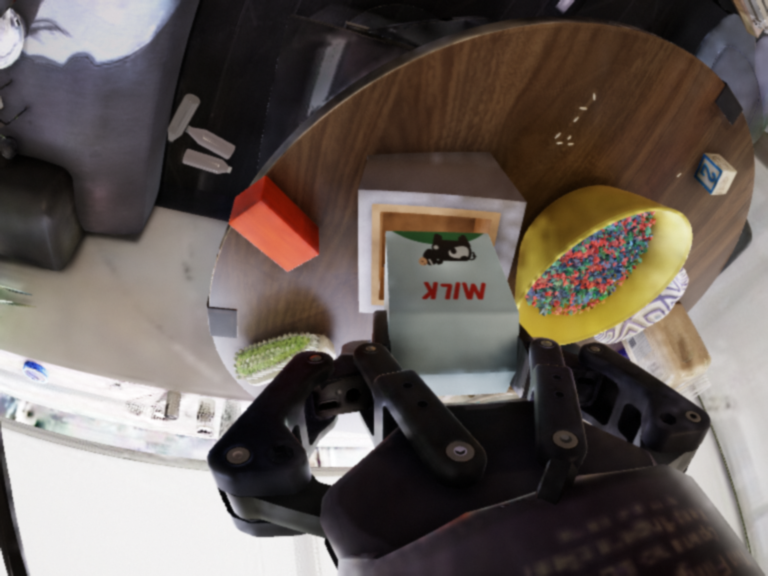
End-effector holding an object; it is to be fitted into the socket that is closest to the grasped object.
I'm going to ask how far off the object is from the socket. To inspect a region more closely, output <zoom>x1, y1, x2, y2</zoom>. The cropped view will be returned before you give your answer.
<zoom>330, 150, 580, 400</zoom>
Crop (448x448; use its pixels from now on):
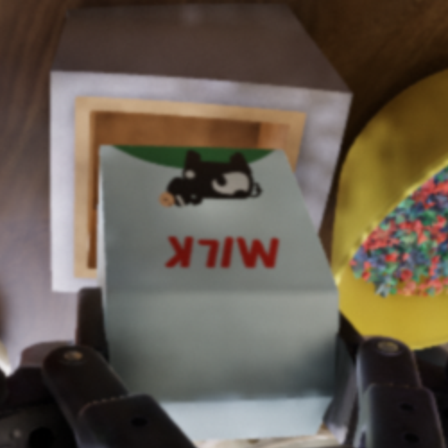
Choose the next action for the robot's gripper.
Swing the object's tail end 2 degrees left and 8 degrees toward the camera, pivoting on its leading end. Then guide it straight in.
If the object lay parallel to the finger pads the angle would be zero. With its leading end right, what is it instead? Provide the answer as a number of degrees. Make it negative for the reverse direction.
0
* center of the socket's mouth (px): [182, 200]
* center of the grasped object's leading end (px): [184, 215]
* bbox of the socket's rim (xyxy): [85, 110, 291, 277]
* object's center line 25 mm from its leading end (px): [195, 276]
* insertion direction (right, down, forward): [0.05, -0.60, 0.80]
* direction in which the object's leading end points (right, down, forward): [-0.02, -0.69, 0.72]
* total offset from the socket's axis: 1.0 mm
